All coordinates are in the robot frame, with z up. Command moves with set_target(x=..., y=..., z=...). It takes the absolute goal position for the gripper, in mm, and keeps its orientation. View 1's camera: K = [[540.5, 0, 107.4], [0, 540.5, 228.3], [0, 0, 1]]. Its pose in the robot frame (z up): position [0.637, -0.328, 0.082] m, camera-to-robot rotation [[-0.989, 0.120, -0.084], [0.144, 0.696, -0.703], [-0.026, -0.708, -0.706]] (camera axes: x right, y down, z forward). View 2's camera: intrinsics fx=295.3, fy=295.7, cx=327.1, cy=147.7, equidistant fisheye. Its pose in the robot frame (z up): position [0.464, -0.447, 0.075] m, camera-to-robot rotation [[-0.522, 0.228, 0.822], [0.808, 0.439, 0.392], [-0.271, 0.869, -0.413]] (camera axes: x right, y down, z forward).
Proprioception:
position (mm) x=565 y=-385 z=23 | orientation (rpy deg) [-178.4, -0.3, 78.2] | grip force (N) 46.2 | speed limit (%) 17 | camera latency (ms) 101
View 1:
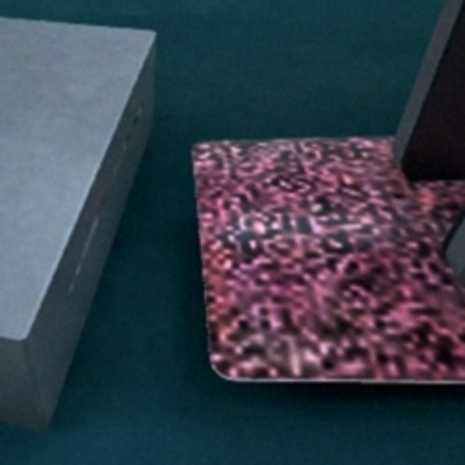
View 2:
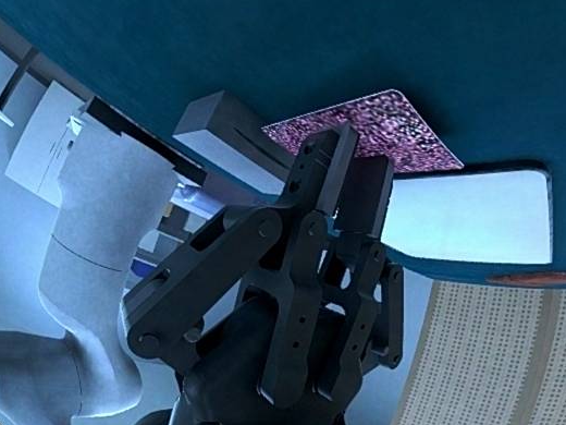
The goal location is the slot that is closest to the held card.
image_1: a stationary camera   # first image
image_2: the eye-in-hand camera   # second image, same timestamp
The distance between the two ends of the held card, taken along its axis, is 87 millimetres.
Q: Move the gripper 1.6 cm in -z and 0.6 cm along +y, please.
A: set_target(x=565, y=-379, z=7)
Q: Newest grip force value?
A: 46.2 N
